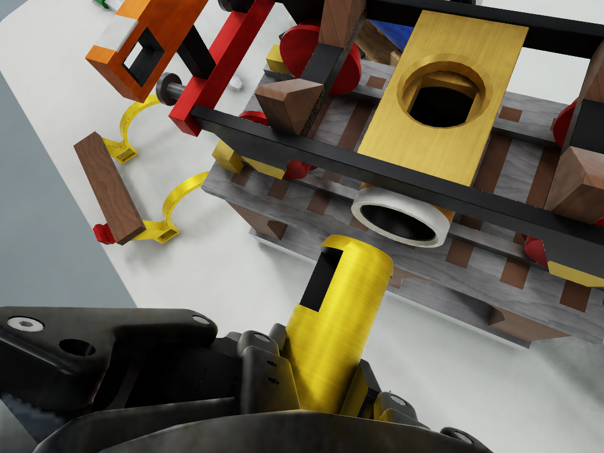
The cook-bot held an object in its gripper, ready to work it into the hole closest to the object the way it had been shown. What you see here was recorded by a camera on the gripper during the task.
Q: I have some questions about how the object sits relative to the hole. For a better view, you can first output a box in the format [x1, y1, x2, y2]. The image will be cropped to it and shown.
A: [200, 90, 550, 440]
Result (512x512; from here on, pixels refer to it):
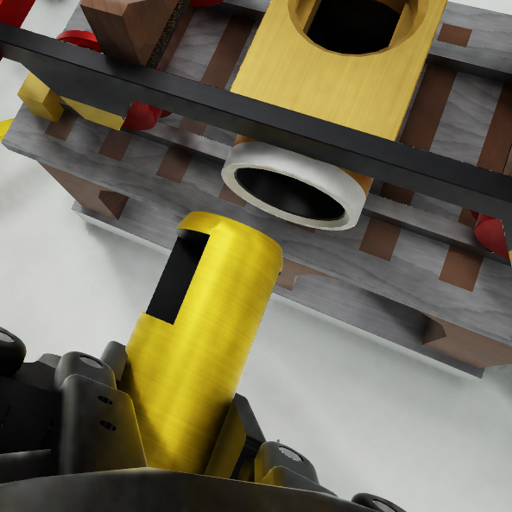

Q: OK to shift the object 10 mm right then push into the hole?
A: Yes. It's already straight, so go ahead.
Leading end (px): (234, 232)
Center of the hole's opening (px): (286, 197)
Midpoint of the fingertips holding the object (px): (164, 399)
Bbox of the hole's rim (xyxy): [231, 168, 346, 224]
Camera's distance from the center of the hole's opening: 16.6 cm
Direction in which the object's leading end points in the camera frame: [0.40, -0.89, 0.21]
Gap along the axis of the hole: 15 mm
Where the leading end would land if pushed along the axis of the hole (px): (254, 185)
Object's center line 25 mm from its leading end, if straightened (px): (200, 312)
